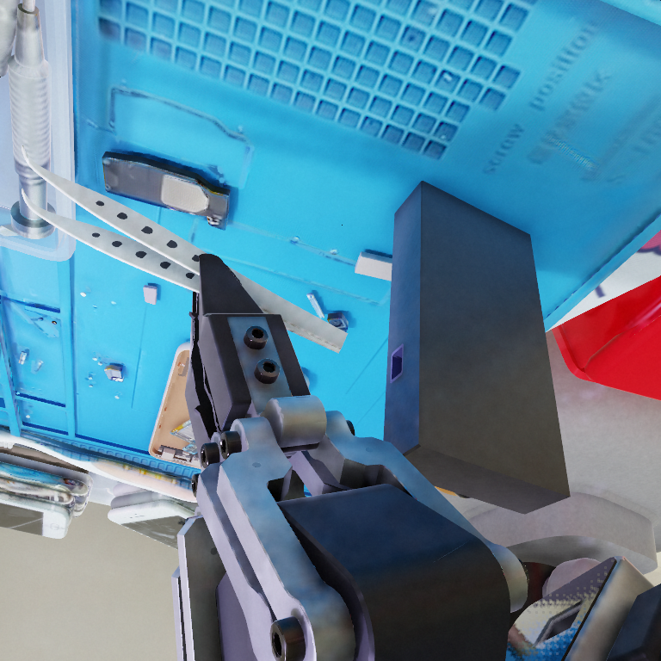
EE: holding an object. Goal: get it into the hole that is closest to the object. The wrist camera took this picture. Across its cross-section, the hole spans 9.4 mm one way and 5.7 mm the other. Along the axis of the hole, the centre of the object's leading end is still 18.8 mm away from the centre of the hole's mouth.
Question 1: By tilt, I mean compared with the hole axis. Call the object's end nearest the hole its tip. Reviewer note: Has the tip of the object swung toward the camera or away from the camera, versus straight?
The tip has swung 17° toward the camera.

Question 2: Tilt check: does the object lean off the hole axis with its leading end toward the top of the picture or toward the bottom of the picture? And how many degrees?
6 deg down

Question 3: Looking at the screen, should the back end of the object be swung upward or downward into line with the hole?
downward

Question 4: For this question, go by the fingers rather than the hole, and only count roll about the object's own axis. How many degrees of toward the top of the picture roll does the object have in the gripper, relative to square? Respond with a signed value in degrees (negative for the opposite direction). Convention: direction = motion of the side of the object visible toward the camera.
1

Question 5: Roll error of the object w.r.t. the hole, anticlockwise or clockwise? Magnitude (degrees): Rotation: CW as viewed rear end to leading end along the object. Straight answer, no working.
9 deg anticlockwise
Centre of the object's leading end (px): (343, 343)
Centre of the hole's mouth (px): (396, 363)
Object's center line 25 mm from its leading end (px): (268, 305)
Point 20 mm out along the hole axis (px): (339, 341)
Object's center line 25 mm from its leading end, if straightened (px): (266, 313)
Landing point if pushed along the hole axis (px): (396, 363)
